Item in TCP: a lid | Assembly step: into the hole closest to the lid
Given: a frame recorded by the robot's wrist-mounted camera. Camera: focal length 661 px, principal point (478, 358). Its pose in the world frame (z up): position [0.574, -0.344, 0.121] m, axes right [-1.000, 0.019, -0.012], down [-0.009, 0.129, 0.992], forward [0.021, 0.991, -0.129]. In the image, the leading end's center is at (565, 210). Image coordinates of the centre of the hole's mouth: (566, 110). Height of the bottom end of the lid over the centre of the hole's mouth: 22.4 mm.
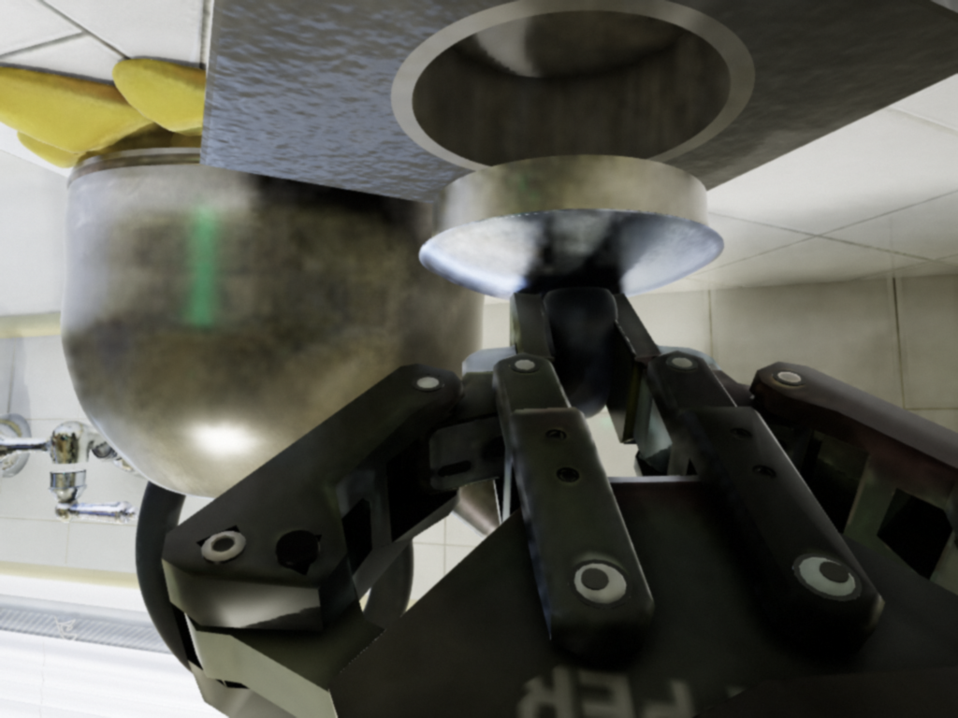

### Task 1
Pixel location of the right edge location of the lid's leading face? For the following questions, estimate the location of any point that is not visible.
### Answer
(704, 204)

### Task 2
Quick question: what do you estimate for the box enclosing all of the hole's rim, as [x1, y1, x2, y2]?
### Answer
[412, 10, 730, 173]

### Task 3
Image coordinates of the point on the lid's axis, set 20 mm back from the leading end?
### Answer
(566, 287)

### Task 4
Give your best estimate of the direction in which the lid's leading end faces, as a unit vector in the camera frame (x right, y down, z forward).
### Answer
[0.00, -0.99, 0.11]

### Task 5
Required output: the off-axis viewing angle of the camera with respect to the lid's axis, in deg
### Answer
71.1

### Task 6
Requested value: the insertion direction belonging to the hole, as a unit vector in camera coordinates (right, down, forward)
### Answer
[0.01, -0.99, 0.13]

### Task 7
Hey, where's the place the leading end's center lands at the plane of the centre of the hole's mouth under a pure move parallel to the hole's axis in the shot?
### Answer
(565, 127)

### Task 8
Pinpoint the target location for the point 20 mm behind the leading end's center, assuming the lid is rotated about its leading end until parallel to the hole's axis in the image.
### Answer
(566, 287)

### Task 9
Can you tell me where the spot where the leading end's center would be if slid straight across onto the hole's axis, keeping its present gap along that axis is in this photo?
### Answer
(566, 198)

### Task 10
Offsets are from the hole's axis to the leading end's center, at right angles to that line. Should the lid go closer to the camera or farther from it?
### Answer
Closer

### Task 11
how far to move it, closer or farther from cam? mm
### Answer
closer, 9 mm

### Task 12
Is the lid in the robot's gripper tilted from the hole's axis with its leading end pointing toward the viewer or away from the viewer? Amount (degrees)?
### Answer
1.1° toward

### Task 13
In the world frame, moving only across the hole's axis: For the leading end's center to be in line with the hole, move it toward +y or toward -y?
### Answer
-y

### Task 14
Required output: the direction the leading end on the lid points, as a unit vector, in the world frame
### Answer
[0.01, -0.02, -1.00]

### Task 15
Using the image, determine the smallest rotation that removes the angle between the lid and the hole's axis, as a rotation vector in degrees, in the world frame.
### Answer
[1, 0, 0]

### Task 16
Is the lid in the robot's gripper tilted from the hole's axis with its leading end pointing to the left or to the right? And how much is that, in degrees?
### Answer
0.4° left

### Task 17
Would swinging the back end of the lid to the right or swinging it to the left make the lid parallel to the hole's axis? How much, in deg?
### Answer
0.4° left

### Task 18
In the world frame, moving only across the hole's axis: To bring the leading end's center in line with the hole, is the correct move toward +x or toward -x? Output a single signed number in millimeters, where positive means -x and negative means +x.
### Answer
-1
